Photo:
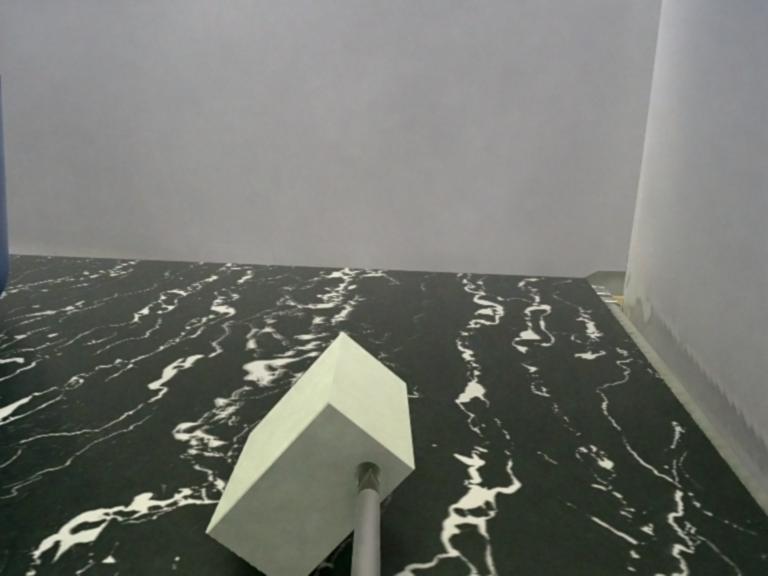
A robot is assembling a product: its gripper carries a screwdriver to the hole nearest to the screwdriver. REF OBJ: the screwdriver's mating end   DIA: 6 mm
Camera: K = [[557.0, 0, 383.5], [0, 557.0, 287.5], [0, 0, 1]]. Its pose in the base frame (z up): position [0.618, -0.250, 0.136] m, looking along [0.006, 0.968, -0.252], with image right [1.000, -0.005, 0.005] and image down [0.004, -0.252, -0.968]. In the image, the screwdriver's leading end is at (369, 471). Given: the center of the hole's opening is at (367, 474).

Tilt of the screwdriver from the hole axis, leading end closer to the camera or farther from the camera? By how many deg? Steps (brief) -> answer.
Leading end at (369, 471)
30 mm back along its center line: (367, 530)
If it were straight, that would be at (366, 543)
The difference has a component of 13.1 px closer to the camera
At about 3.64 px/mm, that's 13.1 / 3.64 = 3.6 mm
Its tail end leans asin(3.6 / 30) = 7° that way, so its leading end points farther from the camera
So: farther, 7 degrees

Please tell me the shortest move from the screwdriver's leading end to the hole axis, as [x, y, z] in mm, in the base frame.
[-0.6, 0.0, -2.3]

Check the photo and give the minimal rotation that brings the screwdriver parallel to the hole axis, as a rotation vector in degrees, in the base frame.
[7, 0, 0]

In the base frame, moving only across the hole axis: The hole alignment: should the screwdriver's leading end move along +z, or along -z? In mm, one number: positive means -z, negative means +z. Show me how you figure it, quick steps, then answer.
Move right ≈ -0.5 mm, along [1.00, 0.00, -0.04]
Move farther from the camera ≈ 2.3 mm, along [-0.04, 0.00, -1.00]
z: -0.5 × -0.04 + 2.3 × -1.0 = -2.3 mm
So: 2.3

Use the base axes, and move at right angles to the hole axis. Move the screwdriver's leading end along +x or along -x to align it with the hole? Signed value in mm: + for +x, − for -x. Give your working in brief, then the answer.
Move right ≈ -0.5 mm, along [1.00, 0.00, -0.04]
Move farther from the camera ≈ 2.3 mm, along [-0.04, 0.00, -1.00]
x: -0.5 × 1.0 + 2.3 × -0.04 = -0.6 mm
So: -0.6

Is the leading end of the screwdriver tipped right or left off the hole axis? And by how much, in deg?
0 degrees

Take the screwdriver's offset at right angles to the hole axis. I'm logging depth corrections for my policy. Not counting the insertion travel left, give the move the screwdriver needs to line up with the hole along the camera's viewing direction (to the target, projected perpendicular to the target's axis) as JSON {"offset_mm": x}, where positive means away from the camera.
{"offset_mm": 2.3}

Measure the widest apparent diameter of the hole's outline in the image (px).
29 px

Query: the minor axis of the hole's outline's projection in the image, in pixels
25 px

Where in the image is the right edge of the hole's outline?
(381, 475)

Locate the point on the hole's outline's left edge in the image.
(352, 474)

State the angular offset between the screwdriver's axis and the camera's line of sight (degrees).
26 degrees

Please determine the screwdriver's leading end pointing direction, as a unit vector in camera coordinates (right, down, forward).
[-0.01, -0.13, 0.99]

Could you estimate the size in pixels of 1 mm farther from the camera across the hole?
3.0

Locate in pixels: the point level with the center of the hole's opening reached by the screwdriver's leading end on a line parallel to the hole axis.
(369, 467)
